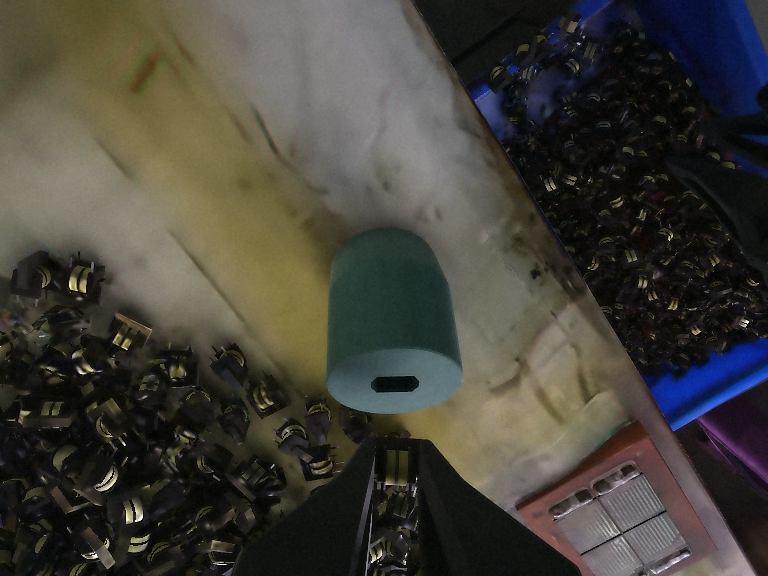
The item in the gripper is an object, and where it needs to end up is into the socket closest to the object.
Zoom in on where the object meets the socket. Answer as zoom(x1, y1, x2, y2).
zoom(300, 350, 500, 550)
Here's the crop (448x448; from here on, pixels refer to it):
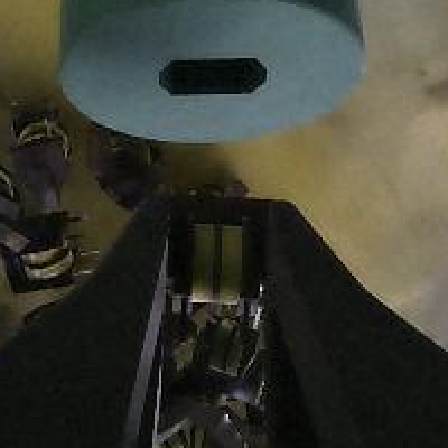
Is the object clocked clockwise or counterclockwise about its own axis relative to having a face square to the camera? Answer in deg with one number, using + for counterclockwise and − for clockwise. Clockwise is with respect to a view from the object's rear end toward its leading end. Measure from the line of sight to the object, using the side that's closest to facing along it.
-2
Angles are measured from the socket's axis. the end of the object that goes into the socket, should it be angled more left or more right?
left
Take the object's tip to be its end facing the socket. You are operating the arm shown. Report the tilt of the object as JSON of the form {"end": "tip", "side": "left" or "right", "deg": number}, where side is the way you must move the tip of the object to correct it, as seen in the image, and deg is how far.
{"end": "tip", "side": "left", "deg": 5}
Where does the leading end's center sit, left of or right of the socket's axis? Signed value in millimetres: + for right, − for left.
-0.3
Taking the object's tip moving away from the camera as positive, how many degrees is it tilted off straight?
-4°
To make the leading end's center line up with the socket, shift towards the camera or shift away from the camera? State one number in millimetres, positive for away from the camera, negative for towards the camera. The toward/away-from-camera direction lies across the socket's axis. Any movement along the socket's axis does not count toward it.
-5.4
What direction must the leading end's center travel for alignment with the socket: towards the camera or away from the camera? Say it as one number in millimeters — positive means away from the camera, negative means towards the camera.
-5.4
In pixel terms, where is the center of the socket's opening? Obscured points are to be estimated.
x=212, y=77
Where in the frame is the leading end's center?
x=218, y=200
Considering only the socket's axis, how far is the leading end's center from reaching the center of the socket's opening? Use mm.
16.5 mm
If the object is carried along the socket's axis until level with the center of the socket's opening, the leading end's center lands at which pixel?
x=211, y=94
